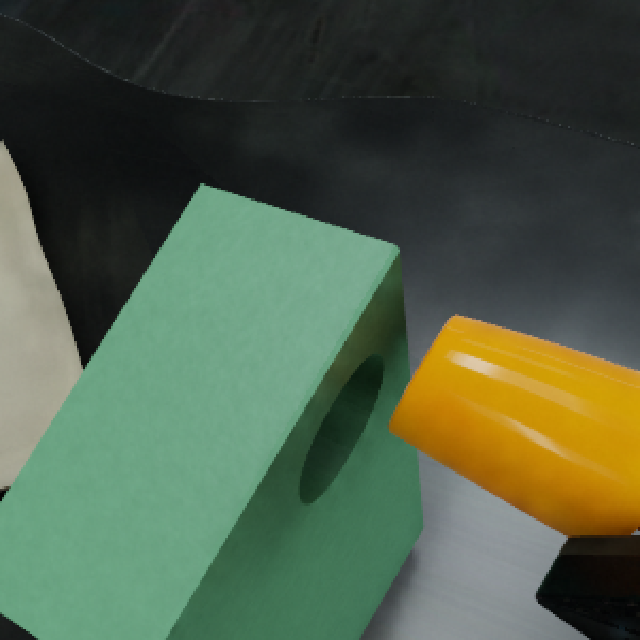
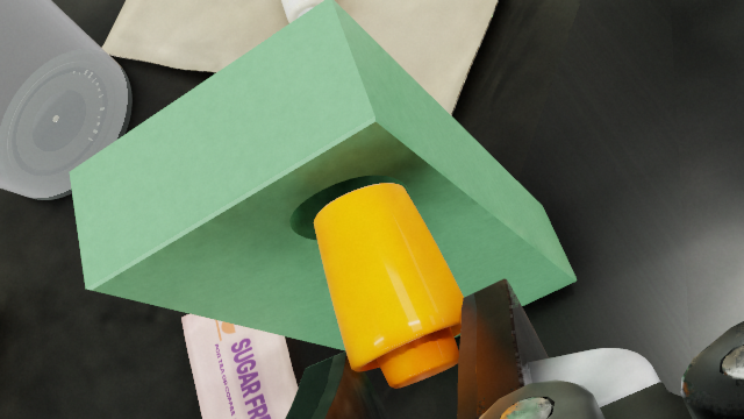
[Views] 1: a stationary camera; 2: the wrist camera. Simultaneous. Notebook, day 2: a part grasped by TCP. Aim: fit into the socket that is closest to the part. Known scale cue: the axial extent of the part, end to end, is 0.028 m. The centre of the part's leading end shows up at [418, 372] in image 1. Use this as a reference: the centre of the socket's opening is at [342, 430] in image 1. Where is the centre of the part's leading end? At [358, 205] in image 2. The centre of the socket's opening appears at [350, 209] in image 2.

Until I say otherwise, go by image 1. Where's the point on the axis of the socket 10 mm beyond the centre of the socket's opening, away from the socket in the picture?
[425, 466]
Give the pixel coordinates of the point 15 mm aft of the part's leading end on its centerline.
[564, 437]
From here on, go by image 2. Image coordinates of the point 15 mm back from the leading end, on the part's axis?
[394, 294]
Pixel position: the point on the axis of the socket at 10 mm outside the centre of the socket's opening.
[367, 260]
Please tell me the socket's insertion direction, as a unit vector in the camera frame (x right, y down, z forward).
[-0.29, -0.85, 0.45]
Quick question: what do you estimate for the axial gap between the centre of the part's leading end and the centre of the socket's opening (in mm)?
6
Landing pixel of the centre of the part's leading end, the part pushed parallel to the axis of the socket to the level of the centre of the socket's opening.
[347, 170]
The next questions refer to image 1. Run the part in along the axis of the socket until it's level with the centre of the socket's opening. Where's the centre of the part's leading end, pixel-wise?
[361, 350]
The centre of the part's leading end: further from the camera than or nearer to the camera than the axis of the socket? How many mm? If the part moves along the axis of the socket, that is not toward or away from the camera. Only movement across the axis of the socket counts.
9 mm nearer
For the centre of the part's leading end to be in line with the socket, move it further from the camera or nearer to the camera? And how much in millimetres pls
9 mm further
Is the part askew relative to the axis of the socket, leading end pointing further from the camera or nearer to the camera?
Nearer
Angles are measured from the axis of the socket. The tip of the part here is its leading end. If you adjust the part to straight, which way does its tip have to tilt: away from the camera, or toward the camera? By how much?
Away from the camera, 8 degrees
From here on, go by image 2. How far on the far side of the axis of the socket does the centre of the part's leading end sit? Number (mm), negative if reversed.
-13
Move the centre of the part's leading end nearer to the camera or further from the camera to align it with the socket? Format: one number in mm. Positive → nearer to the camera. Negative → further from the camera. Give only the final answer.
-13
